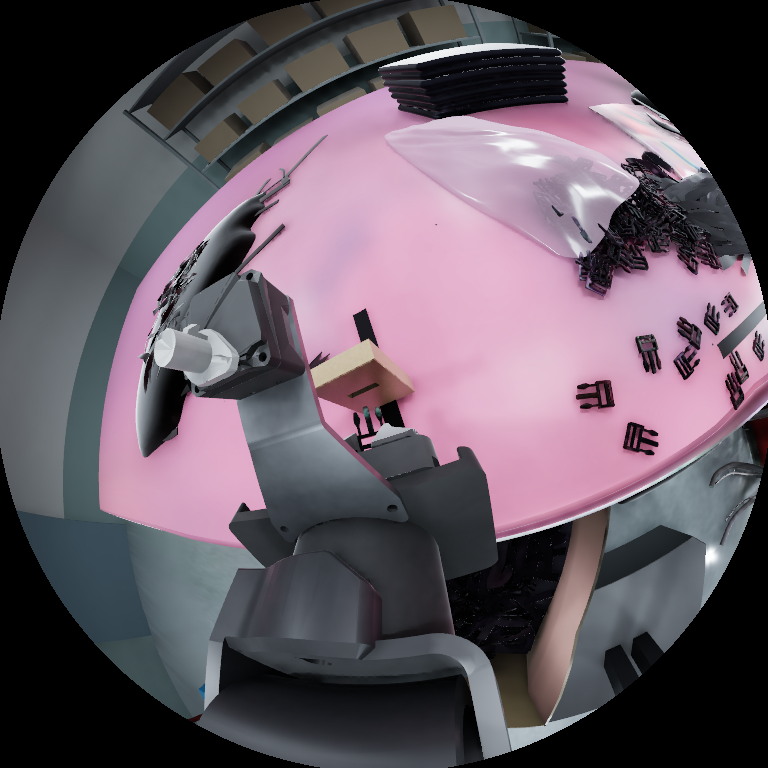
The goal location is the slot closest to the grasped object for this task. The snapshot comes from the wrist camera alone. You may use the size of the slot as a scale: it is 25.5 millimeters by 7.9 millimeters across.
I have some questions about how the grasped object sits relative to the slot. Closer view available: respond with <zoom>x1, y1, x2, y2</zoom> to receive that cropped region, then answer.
<zoom>300, 340, 400, 440</zoom>
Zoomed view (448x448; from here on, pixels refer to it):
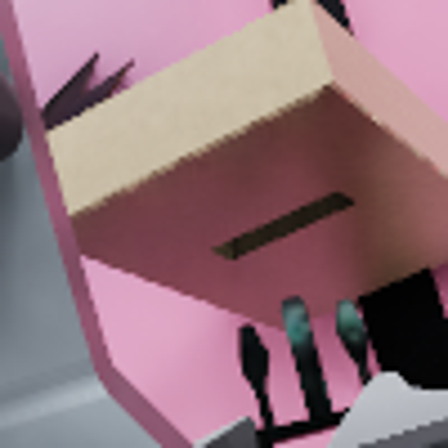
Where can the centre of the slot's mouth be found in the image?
(282,226)
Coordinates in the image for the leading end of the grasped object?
(291,300)
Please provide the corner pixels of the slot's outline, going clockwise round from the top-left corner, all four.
(208,250), (337,190), (357,202), (231,260)
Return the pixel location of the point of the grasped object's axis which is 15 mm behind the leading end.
(313,385)
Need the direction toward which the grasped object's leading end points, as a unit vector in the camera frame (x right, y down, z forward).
[-0.26, -0.88, 0.39]
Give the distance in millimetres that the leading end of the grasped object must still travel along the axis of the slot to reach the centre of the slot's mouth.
13.3 mm
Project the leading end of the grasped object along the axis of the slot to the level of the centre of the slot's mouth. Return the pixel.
(271,228)
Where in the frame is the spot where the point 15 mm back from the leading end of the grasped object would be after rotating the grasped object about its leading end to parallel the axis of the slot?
(314,385)
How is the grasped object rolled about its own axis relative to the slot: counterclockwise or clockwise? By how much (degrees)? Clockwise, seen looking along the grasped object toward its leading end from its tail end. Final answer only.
clockwise, 24°
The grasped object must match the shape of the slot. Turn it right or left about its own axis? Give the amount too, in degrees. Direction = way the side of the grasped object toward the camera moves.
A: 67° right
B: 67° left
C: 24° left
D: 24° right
C
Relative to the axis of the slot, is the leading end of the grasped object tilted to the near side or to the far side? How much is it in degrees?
0°
